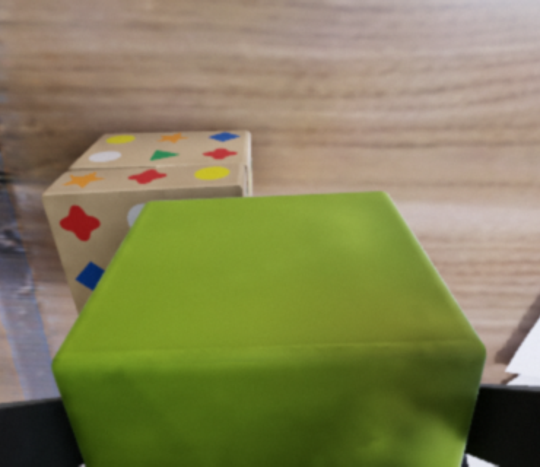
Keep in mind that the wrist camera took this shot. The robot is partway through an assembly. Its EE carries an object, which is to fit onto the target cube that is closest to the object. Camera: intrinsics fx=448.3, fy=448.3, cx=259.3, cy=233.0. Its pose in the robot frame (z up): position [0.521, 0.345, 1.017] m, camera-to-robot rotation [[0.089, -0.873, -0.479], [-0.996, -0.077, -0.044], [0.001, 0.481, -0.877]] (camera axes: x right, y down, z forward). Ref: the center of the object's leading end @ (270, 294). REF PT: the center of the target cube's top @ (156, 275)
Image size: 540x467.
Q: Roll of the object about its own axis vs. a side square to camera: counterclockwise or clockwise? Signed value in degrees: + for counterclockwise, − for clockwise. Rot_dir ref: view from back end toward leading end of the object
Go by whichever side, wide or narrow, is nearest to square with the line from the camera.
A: 1.6
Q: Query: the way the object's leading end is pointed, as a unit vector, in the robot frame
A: [-0.02, -0.01, -1.00]
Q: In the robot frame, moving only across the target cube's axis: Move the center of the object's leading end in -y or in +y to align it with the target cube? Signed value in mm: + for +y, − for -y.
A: 32.4
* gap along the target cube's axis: 14.4 mm
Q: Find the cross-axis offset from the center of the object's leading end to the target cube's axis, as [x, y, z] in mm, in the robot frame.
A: [-6.8, 32.4, 0.0]
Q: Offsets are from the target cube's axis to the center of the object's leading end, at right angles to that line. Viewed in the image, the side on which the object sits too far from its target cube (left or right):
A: Right
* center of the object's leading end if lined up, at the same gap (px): (146, 306)
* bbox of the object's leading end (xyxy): [144, 188, 388, 377]
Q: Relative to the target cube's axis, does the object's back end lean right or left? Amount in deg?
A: 0.9° left
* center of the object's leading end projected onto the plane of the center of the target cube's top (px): (269, 264)
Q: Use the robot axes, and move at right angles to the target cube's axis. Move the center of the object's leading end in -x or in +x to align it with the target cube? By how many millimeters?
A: 6.8 mm -x
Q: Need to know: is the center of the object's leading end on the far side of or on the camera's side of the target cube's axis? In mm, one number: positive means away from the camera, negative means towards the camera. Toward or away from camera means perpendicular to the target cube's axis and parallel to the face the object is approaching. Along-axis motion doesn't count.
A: -9.9
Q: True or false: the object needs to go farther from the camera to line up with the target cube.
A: True
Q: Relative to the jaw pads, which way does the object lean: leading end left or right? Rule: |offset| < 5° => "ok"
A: ok
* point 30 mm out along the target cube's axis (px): (131, 347)
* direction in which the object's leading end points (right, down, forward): [0.01, -0.46, 0.89]
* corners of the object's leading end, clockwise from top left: (144, 199), (388, 188), (372, 371), (177, 377)
